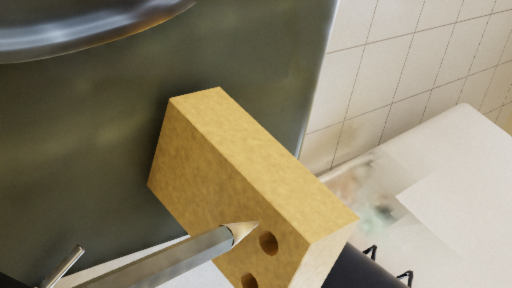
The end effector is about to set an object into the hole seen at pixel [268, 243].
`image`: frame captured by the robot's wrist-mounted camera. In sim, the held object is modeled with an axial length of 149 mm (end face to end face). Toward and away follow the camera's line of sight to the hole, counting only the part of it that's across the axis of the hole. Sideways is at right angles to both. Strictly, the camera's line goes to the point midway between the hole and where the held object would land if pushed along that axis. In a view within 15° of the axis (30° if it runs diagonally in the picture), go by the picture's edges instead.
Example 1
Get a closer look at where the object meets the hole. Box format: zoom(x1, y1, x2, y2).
zoom(110, 78, 320, 288)
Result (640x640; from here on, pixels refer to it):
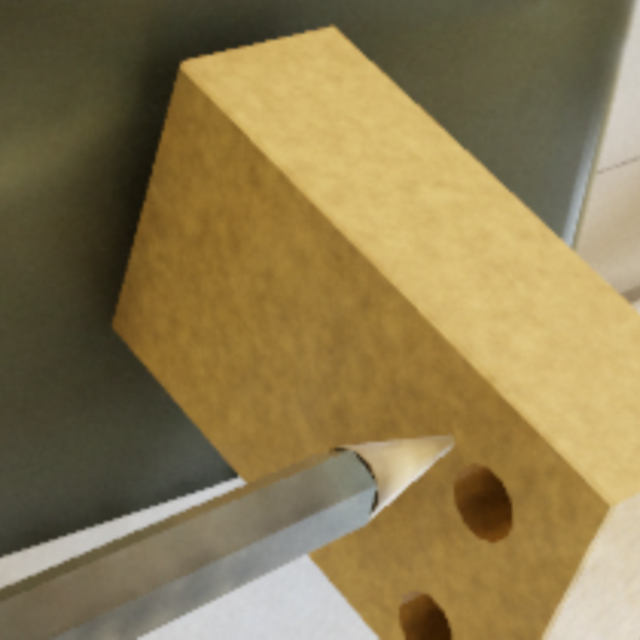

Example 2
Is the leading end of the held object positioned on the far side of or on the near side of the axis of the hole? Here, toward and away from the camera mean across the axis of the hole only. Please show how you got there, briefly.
Leading end at (450, 440), hole at (483, 503)
Gap along the axis ≈ 7.4 mm
Pushed straight in, it lands at (508, 414)
Its miss has a component of 60.6 px to the near side
Scale that way ≈ 6.84 px/mm
Offset = 60.6 / 6.84 = 8.9 mm
Final answer: Near side

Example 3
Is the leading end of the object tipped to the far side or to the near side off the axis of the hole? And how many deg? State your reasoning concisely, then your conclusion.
Leading end at (450, 440)
30 mm back along its center line: (236, 539)
If it were straight, that would be at (178, 563)
The difference has a component of 51.7 px to the near side
At about 6.73 px/mm, that's 51.7 / 6.73 = 7.7 mm
Its back end leans asin(7.7 / 30) = 15° that way, so its leading end points to the far side
Final answer: Far side, 15°
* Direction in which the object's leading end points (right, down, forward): [0.54, -0.14, 0.83]
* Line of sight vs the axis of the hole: 51°
